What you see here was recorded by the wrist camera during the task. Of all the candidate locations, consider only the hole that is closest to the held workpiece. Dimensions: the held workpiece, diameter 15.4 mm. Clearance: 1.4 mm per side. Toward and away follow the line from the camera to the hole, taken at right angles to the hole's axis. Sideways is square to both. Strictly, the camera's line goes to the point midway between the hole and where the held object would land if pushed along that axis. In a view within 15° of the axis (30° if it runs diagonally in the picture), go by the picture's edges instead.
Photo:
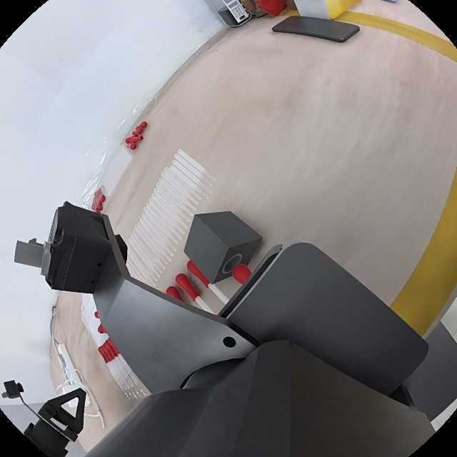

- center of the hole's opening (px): [232, 264]
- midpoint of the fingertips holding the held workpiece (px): [275, 306]
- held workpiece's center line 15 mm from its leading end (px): [246, 278]
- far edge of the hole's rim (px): [235, 266]
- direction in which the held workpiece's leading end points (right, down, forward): [-0.60, -0.53, 0.60]
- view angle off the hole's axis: 67°
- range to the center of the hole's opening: 16.8 cm
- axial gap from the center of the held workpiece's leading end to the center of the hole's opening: 0.9 mm
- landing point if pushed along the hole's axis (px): [234, 266]
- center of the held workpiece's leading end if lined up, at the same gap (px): [233, 264]
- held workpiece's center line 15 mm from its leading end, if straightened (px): [247, 278]
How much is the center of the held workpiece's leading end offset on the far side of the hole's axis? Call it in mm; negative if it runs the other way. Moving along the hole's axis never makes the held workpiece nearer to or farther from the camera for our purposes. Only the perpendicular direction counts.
7.3
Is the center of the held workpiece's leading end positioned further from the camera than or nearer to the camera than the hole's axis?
further
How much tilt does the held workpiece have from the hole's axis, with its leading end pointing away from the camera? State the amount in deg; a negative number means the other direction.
6
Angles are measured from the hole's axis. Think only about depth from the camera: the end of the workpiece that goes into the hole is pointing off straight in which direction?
Away from the camera
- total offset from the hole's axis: 7.3 mm
